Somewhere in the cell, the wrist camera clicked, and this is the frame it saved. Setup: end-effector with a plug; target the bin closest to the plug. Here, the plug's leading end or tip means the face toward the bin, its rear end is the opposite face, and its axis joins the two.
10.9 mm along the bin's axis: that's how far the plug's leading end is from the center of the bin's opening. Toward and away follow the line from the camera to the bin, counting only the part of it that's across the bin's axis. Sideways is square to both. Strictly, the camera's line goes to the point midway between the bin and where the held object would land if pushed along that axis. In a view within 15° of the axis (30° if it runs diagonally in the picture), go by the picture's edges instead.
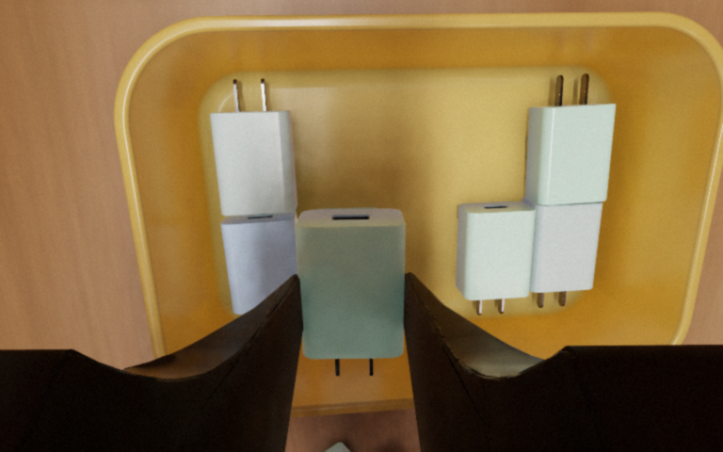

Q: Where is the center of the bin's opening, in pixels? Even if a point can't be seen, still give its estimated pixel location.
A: (437, 235)
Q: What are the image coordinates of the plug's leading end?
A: (352, 269)
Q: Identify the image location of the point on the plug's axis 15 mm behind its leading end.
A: (352, 286)
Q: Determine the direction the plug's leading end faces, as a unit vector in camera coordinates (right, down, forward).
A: [0.00, -0.28, 0.96]
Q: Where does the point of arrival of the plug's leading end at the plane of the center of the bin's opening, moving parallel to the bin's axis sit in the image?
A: (351, 259)
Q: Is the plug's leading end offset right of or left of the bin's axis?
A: left
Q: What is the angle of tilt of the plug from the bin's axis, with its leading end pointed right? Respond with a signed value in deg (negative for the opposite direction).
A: 4
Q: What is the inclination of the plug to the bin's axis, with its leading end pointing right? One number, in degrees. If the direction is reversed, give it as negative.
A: 4
